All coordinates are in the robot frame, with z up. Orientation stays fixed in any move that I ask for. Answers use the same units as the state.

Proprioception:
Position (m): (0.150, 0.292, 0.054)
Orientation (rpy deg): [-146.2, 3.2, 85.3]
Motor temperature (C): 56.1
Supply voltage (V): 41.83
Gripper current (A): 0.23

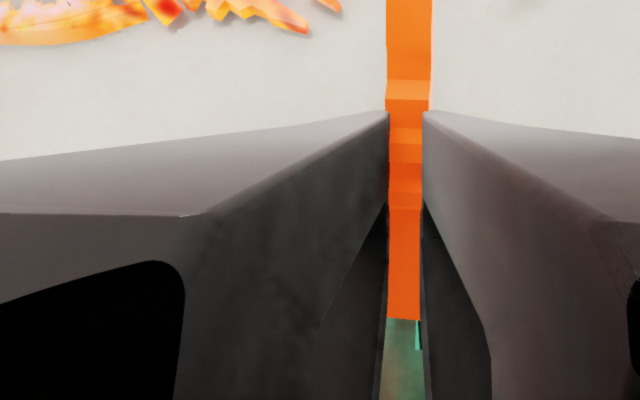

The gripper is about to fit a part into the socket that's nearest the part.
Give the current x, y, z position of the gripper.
(0.150, 0.292, 0.054)

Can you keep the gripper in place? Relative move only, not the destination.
(0.000, 0.000, 0.000)

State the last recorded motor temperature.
56.1 C
